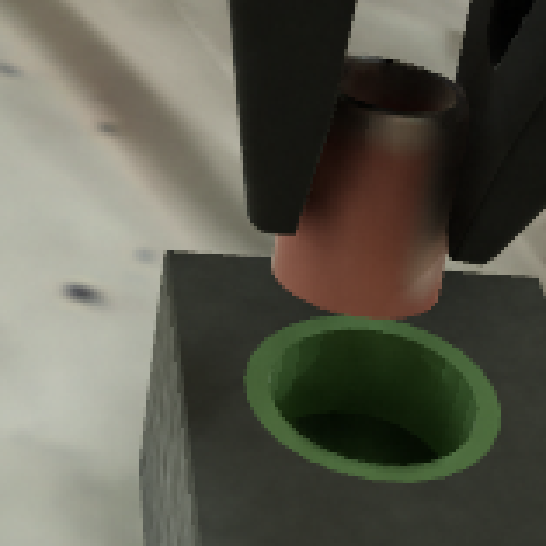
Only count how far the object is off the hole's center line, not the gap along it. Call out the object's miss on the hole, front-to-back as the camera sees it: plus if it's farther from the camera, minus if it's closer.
+1 mm
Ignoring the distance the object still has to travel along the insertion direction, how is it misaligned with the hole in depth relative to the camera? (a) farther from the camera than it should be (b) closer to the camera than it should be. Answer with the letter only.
a
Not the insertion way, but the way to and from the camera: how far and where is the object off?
1 mm too far from the camera
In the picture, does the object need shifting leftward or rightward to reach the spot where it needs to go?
It needs shifting rightward.
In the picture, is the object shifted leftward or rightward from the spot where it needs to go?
It's shifted leftward.
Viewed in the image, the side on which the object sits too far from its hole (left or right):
Left
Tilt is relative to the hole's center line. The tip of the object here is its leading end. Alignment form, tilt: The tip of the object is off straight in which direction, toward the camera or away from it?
The tip is off straight by 10° toward the camera.
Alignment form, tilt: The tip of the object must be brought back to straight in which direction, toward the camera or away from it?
The tip must be brought back 10° away from the camera.
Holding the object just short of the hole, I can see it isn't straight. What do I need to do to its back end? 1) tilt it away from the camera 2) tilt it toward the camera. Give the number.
2
